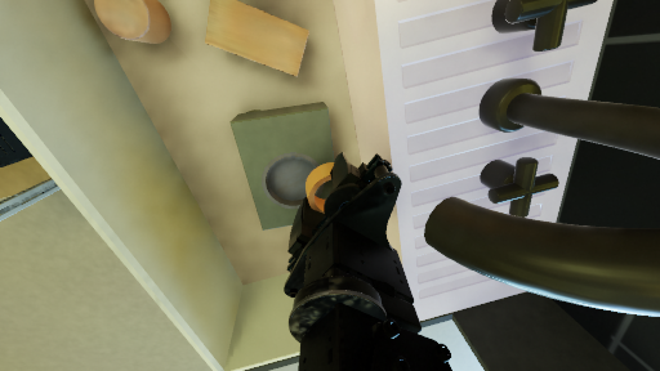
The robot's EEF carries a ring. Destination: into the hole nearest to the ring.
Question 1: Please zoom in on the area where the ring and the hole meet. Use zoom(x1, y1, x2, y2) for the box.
zoom(220, 90, 430, 300)
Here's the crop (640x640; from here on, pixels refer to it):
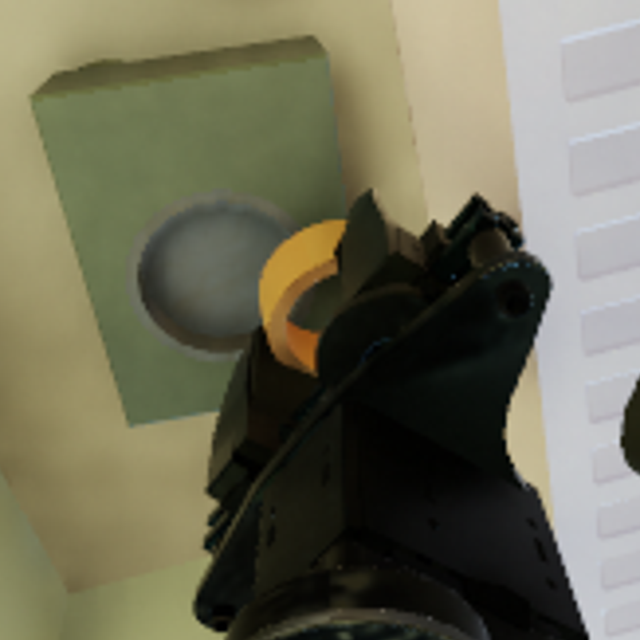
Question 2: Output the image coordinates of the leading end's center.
(335, 285)
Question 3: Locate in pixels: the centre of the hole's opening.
(223, 280)
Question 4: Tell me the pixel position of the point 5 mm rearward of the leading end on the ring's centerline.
(340, 297)
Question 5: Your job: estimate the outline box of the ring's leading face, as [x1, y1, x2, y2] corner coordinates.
[258, 219, 410, 345]
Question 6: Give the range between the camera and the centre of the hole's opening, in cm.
20.4 cm
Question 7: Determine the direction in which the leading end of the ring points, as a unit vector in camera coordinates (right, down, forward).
[-0.22, -0.59, 0.77]
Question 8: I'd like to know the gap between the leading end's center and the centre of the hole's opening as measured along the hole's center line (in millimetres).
10.1 mm
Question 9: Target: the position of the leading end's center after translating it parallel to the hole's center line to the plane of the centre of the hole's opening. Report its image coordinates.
(330, 269)
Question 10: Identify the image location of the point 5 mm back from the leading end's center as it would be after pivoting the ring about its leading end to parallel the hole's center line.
(338, 294)
